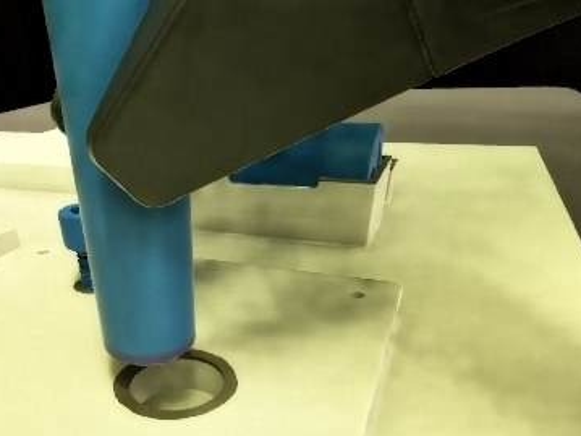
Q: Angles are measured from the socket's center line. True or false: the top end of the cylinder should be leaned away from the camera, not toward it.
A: True
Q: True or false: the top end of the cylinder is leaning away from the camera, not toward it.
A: False
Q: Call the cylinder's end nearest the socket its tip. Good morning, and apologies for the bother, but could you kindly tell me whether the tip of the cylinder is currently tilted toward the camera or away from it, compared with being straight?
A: Away
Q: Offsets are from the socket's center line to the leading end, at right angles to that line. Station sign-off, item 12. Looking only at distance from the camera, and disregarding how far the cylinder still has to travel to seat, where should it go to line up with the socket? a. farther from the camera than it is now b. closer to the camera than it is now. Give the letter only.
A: b
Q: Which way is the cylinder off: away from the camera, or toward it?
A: away
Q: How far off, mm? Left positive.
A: 3.9 mm
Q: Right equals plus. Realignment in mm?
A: 3.9 mm
